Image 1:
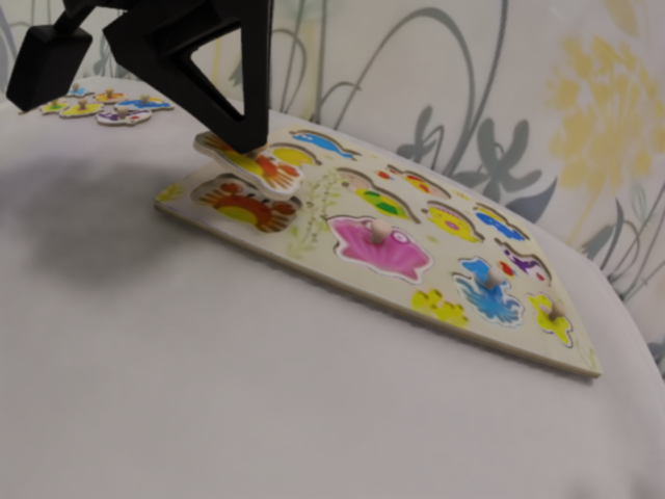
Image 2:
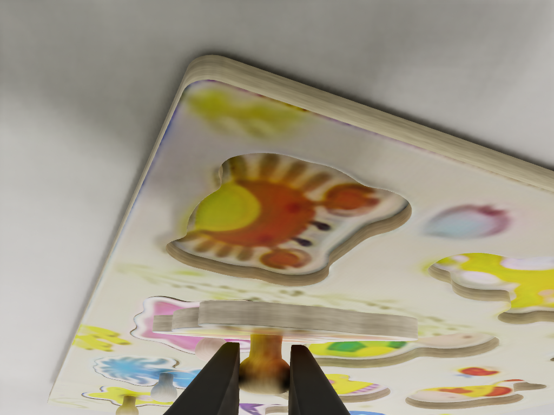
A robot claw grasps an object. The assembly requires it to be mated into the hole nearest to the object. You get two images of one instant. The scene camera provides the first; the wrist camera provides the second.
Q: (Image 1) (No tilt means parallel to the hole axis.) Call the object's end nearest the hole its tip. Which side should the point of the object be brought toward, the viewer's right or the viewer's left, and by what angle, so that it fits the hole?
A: The viewer's right, 15°
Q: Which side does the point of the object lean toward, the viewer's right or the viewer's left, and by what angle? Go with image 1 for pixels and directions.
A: The viewer's left, 15°
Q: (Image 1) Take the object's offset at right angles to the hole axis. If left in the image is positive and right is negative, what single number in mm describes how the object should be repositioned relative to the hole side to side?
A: -1.8 mm
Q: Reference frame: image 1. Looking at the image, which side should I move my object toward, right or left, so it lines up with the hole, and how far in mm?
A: Right, 1.8 mm
